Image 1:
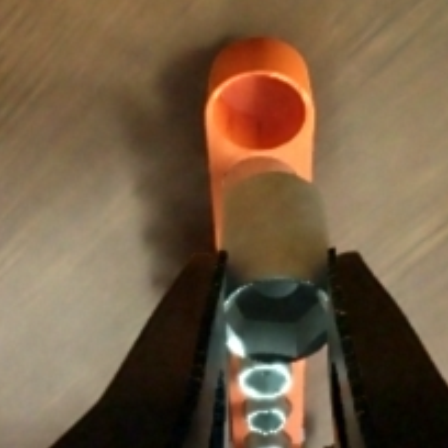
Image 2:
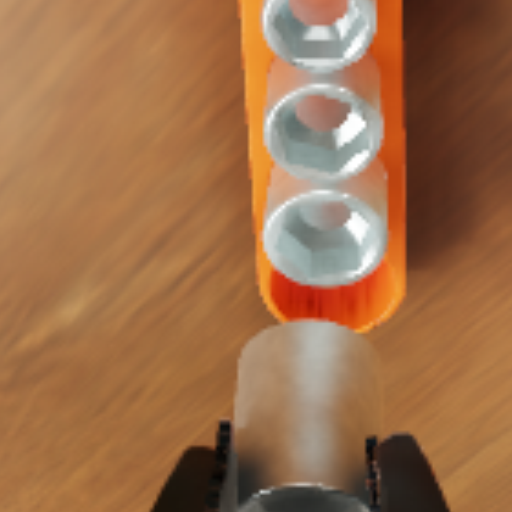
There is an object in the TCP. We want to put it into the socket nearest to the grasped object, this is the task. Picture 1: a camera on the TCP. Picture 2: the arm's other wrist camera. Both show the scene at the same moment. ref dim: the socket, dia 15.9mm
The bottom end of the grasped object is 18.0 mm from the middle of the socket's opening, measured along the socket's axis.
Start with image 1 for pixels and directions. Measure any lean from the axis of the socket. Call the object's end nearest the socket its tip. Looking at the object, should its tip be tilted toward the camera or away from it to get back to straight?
toward
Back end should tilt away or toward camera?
away
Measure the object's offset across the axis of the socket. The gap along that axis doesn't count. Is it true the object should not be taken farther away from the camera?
Yes
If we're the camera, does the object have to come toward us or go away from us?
toward us
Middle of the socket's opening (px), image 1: (259, 113)
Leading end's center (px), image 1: (274, 211)
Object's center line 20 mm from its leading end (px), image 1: (278, 319)
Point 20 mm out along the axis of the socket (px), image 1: (259, 197)
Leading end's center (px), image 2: (310, 364)
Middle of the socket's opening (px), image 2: (332, 287)
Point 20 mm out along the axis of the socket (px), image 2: (330, 408)
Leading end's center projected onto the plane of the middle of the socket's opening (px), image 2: (314, 258)
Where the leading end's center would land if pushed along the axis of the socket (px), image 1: (272, 135)
